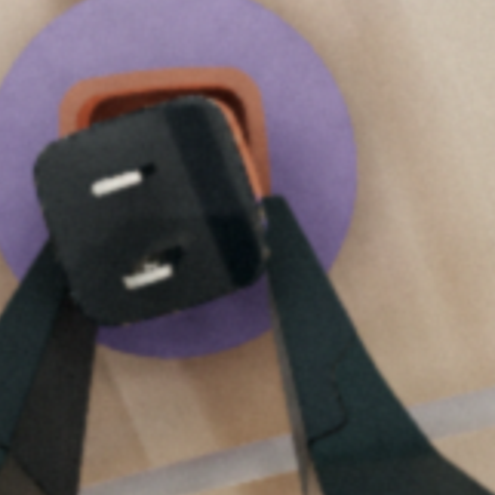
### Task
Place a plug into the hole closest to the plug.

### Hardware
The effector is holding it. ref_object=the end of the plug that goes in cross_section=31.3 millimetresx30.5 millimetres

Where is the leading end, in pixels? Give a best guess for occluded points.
(176, 190)

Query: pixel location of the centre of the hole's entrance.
(163, 172)

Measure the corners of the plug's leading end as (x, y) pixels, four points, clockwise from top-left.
(76, 140), (228, 89), (277, 240), (125, 286)

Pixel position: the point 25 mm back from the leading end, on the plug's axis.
(160, 204)

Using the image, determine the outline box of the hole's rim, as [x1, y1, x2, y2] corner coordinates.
[71, 79, 257, 261]

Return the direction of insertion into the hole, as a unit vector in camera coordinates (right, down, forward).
[0.10, -0.03, 0.99]

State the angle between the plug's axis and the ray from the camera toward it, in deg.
8

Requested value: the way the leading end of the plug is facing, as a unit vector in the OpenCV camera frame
[0.10, -0.05, 0.99]

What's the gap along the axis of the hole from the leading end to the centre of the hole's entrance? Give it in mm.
Hard to tell from nearly end-on: probably 0 to 15 mm. A side view would help.

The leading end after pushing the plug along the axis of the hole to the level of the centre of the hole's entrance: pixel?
(178, 188)

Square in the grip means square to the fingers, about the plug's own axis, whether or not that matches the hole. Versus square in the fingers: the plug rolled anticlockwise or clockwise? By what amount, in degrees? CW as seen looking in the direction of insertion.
13° anticlockwise

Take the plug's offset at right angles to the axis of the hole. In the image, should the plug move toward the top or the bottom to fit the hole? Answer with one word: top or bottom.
top

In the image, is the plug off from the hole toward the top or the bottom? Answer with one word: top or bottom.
bottom

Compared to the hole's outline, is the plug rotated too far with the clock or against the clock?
against

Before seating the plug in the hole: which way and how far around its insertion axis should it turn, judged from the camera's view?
clockwise 14°
